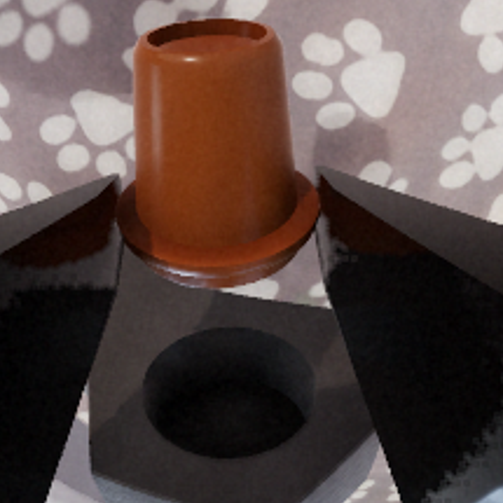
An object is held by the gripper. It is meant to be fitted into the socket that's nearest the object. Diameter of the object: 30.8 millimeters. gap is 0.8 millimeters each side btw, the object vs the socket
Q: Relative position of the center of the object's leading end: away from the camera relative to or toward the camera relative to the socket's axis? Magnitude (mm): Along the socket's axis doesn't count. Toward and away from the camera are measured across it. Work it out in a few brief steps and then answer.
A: Leading end at (219, 234), socket at (228, 387)
Gap along the axis ≈ 34.4 mm
Pushed straight in, it lands at (225, 367)
Its miss has a component of 19.9 px away from the camera
Scale that way ≈ 3.94 px/mm
Offset = 19.9 / 3.94 = 5.1 mm
=> away, 5.1 mm
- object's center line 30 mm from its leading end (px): (207, 51)
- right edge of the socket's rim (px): (315, 379)
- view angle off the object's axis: 53°
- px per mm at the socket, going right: 5.4
